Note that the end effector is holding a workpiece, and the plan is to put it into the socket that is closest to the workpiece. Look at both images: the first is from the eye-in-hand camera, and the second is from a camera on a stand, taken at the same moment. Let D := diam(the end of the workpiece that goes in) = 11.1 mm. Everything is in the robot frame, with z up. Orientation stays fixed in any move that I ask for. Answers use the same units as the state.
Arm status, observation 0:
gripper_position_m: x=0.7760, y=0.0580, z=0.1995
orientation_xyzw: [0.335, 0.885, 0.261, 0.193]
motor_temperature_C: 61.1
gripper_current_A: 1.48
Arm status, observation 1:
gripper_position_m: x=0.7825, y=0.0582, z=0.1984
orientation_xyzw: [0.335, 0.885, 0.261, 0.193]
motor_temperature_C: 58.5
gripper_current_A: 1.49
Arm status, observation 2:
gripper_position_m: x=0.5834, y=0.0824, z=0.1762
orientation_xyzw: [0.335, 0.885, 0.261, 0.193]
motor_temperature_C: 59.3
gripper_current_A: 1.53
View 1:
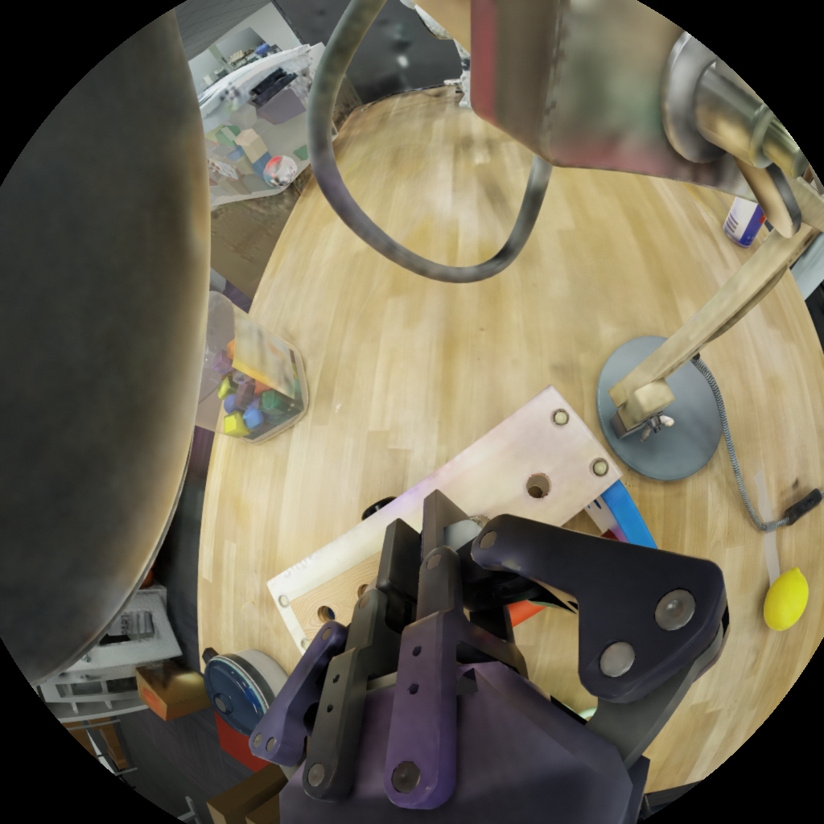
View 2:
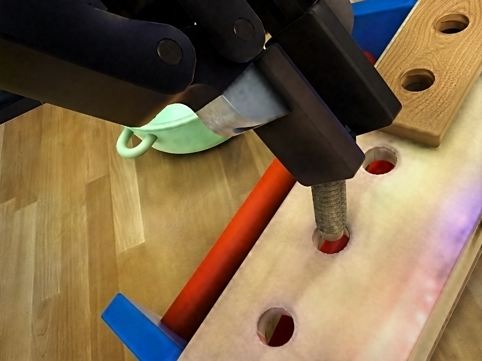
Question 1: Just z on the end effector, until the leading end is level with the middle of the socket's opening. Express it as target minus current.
x=0.0000, y=0.0000, z=-0.0067

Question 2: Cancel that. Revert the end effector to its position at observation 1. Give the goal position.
x=0.7825, y=0.0582, z=0.1984

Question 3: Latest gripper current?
1.53 A
